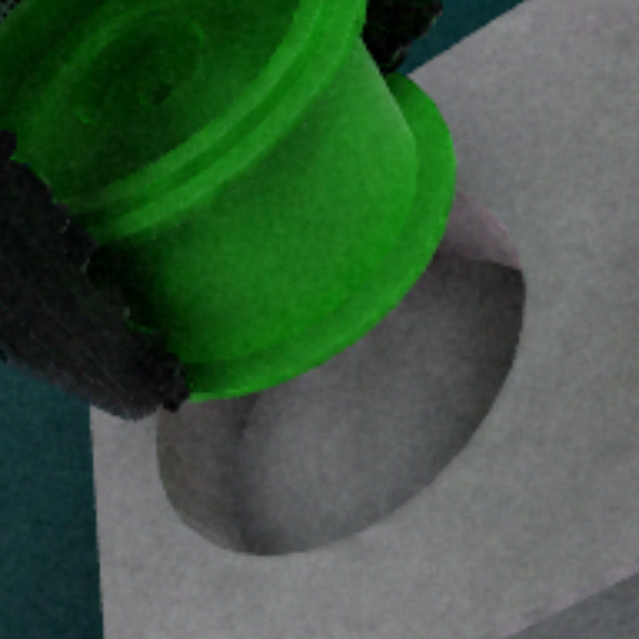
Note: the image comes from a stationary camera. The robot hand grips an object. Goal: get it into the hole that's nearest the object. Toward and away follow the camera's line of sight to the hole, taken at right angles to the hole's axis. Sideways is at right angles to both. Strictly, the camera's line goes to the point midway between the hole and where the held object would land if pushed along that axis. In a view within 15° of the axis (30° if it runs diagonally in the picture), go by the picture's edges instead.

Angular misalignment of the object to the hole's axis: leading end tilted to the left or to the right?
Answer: left
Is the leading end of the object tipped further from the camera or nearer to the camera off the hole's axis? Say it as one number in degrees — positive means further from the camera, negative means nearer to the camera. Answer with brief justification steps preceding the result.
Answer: If it were straight, the object would be seen about 57° from end-on
It's seen about 47° from end-on
Its rear end leans 57 - 47 = 10° nearer to the camera, so its leading end points further from the camera
So: +10
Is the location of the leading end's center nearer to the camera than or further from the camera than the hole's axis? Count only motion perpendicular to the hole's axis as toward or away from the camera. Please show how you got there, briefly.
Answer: Leading end at (259, 225), hole at (323, 354)
Gap along the axis ≈ 12.3 mm
Pushed straight in, it lands at (342, 309)
Its miss has a component of 18.5 px further from the camera
Scale that way ≈ 7.25 px/mm
Offset = 18.5 / 7.25 = 2.6 mm
So: further
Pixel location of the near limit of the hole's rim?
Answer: (438, 475)
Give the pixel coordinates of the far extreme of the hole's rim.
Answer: (238, 267)
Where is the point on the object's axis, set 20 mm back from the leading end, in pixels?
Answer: (129, 61)
